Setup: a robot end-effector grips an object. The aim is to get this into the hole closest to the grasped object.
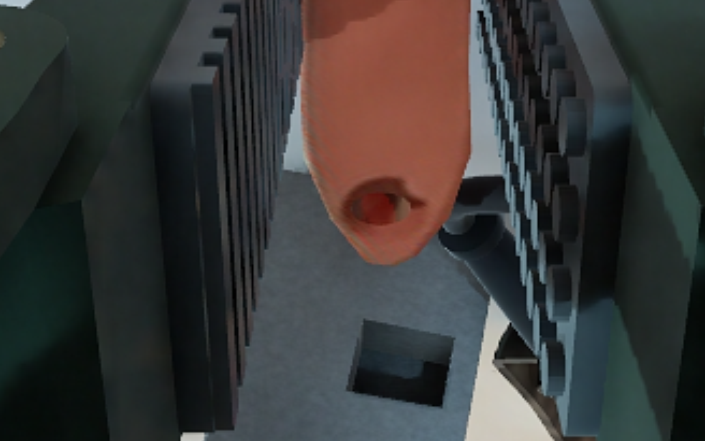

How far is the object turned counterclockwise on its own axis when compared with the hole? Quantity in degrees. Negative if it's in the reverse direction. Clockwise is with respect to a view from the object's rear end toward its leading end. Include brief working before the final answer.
Across its leading end, its midline runs from [365, 227] to [405, 227]
Matched to the hole, that would run from [366, 224] to [404, 231]
So it's rolled about 12° counterclockwise
Answer: 12

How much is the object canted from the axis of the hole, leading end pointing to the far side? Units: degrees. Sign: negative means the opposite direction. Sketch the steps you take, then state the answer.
If it were straight, the object would be seen about 26° from end-on
It's seen about 31° from end-on
Its rear end leans 31 - 26 = 5° to the far side, so its leading end points to the near side
Answer: -5
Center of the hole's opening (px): [401, 363]
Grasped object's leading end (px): [385, 227]
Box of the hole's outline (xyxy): [345, 318, 455, 410]
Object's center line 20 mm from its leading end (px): [391, 146]
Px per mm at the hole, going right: 5.5
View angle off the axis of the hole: 20 degrees
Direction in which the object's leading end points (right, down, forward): [-0.07, 0.56, 0.83]
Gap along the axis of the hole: 55.2 mm
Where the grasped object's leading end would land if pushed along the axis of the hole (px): [379, 362]
